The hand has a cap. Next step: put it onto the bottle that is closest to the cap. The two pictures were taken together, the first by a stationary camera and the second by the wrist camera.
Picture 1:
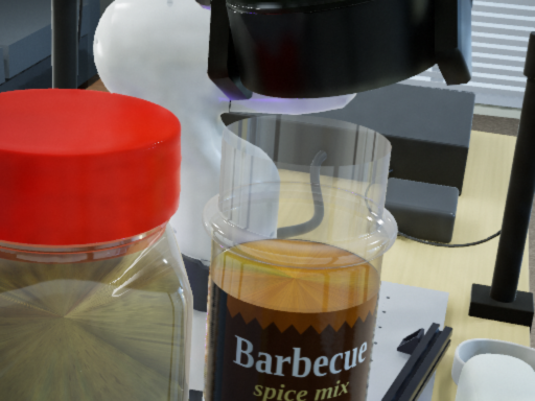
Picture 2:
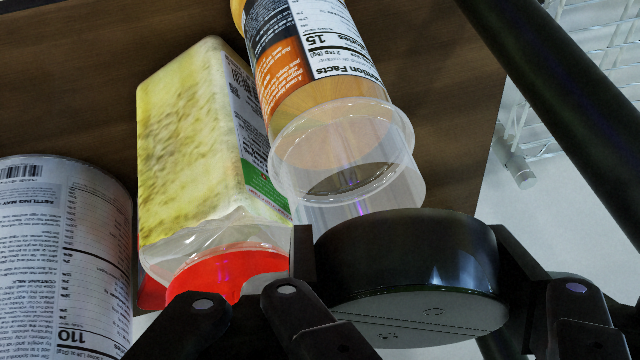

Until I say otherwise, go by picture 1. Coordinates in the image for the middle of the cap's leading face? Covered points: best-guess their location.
(342, 61)

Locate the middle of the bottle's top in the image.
(301, 210)

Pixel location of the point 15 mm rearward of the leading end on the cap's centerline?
(334, 6)

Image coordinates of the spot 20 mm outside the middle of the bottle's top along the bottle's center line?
(307, 141)

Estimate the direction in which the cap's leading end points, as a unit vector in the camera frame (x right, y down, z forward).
[0.18, 0.89, 0.41]

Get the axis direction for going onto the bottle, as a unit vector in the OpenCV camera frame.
[-0.07, 0.93, 0.36]

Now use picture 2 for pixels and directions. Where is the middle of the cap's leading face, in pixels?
(402, 250)

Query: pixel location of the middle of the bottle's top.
(344, 163)

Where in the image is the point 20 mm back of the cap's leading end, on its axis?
(408, 315)

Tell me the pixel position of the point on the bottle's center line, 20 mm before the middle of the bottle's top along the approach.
(360, 206)

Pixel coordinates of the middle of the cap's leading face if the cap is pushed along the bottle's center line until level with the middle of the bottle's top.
(363, 152)

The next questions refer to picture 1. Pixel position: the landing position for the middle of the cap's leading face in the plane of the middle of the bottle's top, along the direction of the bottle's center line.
(327, 209)

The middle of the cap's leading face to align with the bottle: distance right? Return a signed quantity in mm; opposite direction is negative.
-7

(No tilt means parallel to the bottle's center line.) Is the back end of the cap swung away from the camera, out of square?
No

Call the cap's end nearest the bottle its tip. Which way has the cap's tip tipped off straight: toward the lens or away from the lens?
Away from the lens, by 5°.

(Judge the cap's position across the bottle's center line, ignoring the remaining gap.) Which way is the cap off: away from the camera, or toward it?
away

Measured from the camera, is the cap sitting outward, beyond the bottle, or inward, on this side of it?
Outward

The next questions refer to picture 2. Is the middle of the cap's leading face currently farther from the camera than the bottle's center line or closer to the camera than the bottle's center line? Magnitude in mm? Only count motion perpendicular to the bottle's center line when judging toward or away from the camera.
Closer, 2 mm

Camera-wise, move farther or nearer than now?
Farther

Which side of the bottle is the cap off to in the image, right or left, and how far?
Right, 8 mm

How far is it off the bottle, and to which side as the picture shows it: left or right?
8 mm to the right

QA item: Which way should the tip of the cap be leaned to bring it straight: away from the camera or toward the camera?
The tip should be leaned 4° away from the camera.

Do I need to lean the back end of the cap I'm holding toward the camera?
Yes.
